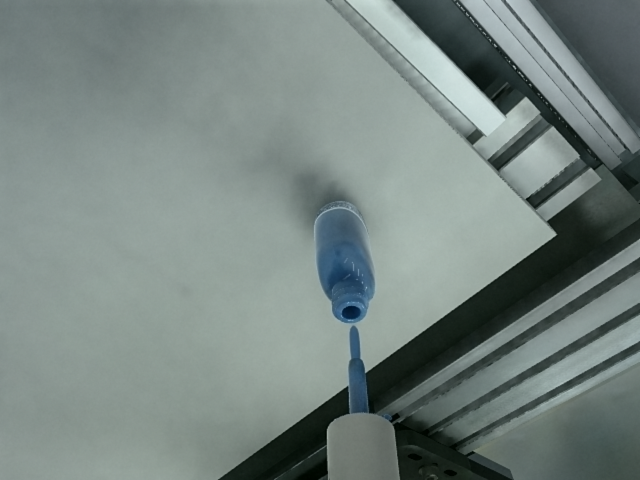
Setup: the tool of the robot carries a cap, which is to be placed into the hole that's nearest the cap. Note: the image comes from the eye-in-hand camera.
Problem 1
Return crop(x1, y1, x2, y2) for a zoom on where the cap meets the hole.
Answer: crop(290, 280, 440, 430)
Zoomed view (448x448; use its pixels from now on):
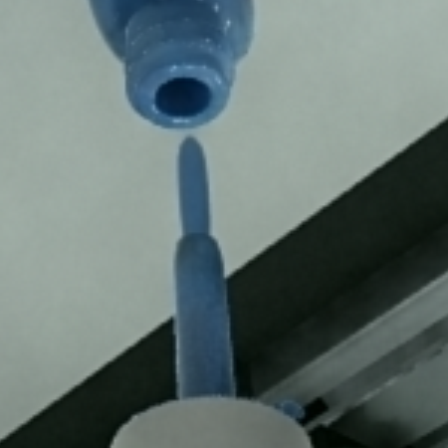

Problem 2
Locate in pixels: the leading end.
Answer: [189, 140]

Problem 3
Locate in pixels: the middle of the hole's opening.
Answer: [182, 98]

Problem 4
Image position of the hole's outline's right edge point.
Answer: [210, 95]

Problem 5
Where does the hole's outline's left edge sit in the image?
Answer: [155, 101]

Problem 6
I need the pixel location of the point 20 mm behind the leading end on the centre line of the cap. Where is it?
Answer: [200, 304]

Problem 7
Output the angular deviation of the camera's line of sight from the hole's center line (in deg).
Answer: 45.6°

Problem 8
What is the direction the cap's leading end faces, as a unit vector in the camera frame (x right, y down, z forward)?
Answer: [0.01, -0.60, 0.80]

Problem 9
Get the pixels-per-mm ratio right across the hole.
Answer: 8.9

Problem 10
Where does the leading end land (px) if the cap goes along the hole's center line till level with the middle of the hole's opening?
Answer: [181, 71]

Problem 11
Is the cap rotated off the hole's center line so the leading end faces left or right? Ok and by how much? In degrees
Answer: Right, 2.3°

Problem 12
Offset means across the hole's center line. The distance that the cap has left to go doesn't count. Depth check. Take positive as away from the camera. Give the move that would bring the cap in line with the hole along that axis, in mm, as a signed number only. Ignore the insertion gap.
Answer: +4.2

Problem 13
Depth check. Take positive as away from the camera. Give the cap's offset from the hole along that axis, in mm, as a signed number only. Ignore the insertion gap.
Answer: -4.2
